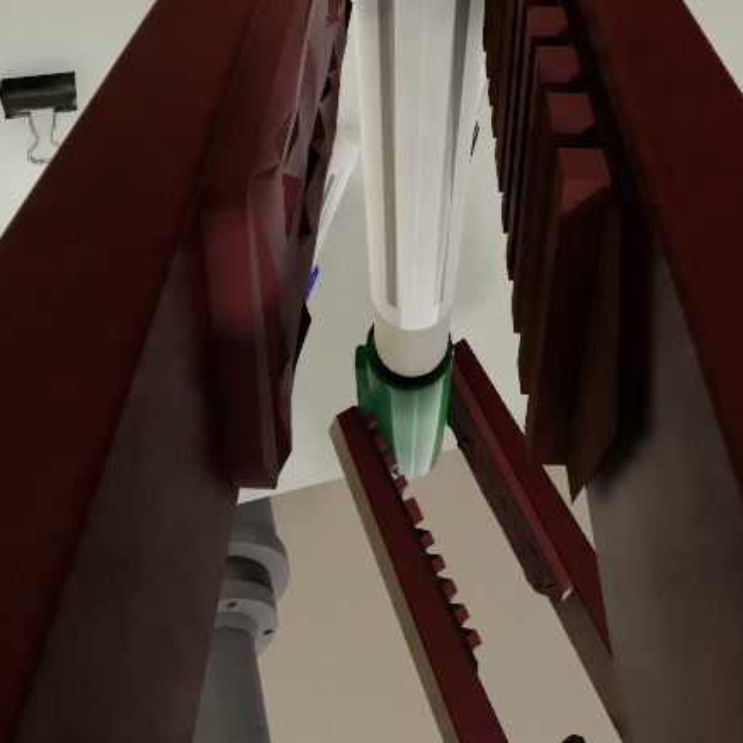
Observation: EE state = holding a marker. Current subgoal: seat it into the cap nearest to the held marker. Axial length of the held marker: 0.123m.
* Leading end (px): (411, 338)
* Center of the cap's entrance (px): (409, 345)
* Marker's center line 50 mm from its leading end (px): (414, 212)
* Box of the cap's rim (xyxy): [370, 307, 448, 386]
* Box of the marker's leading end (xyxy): [374, 301, 448, 378]
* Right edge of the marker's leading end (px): (448, 338)
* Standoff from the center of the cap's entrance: 1.5 mm
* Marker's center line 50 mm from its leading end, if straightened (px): (410, 170)
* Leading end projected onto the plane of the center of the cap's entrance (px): (411, 342)
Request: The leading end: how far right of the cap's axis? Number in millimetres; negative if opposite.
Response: 0.4
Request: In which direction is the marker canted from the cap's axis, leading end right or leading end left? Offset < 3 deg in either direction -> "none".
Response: none
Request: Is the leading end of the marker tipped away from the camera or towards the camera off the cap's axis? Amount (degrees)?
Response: Away, 8 deg
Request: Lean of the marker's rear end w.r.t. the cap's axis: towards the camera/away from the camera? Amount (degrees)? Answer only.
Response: Towards, 8 deg
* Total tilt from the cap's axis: 8 deg
